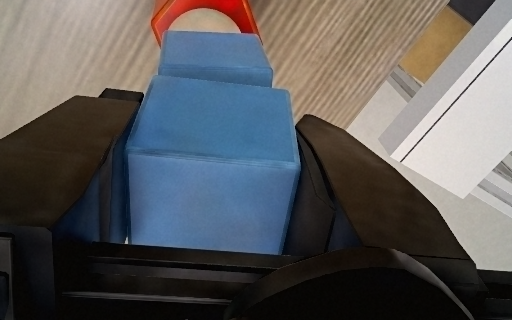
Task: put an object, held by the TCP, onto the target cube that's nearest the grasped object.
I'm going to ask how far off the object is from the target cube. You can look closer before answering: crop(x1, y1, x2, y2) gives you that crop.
crop(60, 0, 330, 270)
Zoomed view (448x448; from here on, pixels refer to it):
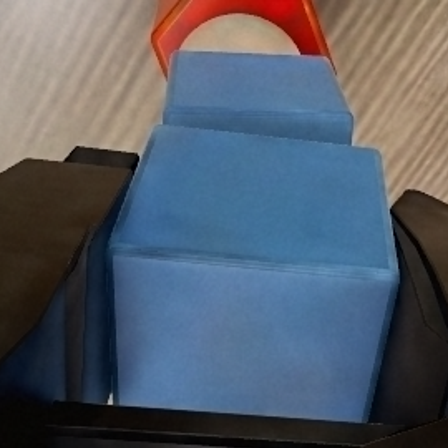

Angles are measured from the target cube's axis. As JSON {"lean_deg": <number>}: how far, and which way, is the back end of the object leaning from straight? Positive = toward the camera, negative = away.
{"lean_deg": -3}

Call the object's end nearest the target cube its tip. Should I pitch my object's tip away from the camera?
Yes.

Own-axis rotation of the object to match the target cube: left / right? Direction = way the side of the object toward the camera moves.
Left

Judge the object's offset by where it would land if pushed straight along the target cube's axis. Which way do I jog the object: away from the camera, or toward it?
away

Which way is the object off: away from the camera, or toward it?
toward

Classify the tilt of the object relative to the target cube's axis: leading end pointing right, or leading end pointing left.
Right

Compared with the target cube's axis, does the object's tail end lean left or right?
Left

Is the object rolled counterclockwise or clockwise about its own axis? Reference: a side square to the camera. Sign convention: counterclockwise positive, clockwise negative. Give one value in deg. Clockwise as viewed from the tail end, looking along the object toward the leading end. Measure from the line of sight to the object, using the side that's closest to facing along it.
0

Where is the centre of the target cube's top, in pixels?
x=256, y=200

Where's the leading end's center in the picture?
x=259, y=231

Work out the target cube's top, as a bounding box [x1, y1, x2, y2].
[159, 106, 357, 281]

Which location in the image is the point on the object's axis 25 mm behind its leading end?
x=246, y=349

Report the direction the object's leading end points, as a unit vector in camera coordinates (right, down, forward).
[-0.01, -0.57, 0.82]

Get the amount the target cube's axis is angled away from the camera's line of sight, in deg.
27°

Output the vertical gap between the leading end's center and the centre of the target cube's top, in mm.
13.2 mm

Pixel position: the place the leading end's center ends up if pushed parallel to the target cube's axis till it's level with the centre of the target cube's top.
x=254, y=190

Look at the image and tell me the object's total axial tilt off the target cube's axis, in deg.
7°
